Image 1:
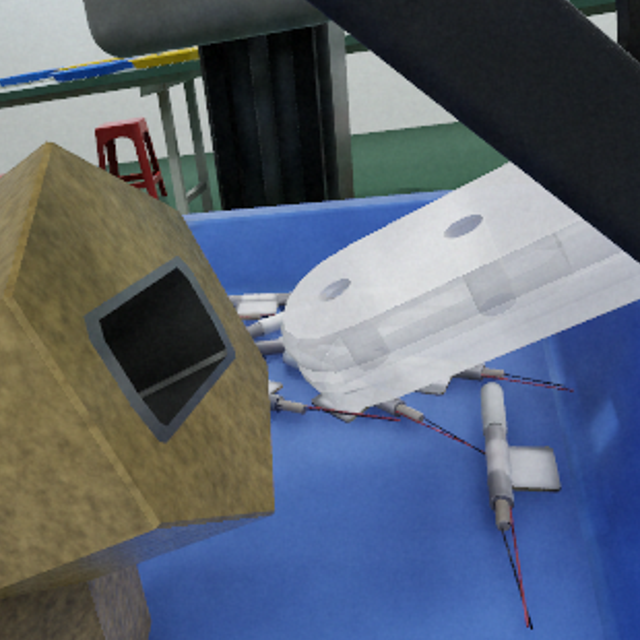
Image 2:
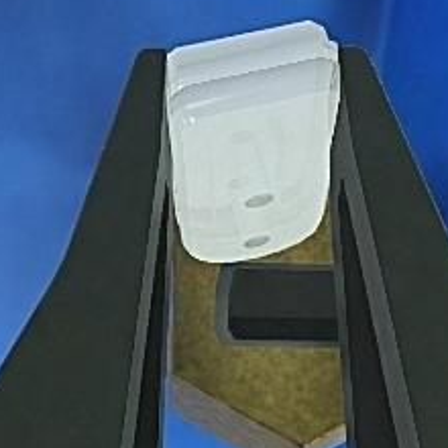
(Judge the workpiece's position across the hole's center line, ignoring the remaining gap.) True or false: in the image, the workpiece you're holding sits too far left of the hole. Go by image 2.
True
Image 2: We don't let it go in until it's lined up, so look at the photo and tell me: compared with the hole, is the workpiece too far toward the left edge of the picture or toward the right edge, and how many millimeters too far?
Toward the left edge, 11 mm
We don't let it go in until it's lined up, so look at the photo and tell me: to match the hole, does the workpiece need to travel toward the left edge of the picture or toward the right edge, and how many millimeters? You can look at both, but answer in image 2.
Toward the right edge, 11 mm
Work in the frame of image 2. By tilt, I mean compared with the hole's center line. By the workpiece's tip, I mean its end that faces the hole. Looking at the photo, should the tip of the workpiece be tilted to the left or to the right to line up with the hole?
To the left.
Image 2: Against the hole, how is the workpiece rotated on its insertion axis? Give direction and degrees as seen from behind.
Anticlockwise 15°
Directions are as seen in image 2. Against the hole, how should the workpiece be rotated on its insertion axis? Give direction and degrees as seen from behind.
Clockwise 15°
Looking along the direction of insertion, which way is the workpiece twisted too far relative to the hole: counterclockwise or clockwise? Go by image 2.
counterclockwise
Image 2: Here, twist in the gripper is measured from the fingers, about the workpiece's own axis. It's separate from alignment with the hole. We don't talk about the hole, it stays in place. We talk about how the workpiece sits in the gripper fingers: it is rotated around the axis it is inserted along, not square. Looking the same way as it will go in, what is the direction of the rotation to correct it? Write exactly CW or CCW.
CW
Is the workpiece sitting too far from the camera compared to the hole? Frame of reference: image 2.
Yes
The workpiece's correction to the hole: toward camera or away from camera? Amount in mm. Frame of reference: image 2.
Toward camera, 7 mm.
